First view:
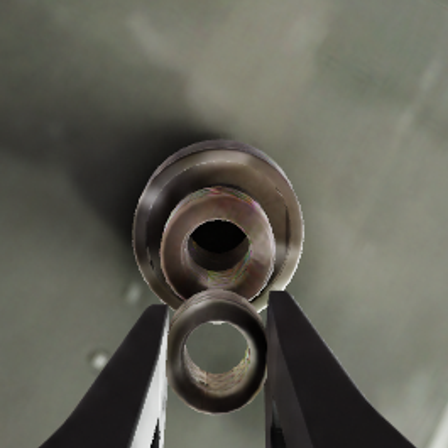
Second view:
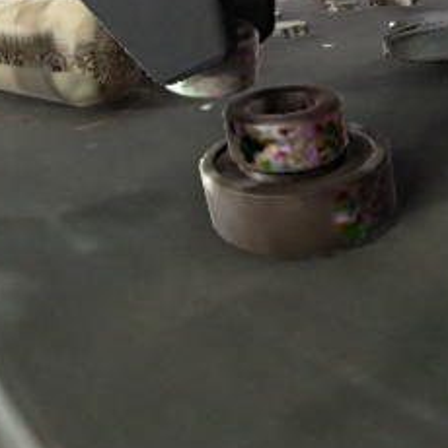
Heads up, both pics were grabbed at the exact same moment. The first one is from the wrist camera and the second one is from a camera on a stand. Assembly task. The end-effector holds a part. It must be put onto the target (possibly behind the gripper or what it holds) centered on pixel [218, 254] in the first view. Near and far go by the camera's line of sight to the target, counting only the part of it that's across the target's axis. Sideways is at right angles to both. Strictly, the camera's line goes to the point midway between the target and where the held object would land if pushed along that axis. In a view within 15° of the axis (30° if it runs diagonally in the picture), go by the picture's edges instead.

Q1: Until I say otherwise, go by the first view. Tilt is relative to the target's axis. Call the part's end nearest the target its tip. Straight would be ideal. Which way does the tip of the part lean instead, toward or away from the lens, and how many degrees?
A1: Away from the lens, 8°
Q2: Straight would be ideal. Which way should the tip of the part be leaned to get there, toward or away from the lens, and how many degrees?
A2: Toward the lens, 8°
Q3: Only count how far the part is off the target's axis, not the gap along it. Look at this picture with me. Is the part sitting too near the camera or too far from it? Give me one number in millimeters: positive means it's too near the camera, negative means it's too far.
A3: -12.9 mm
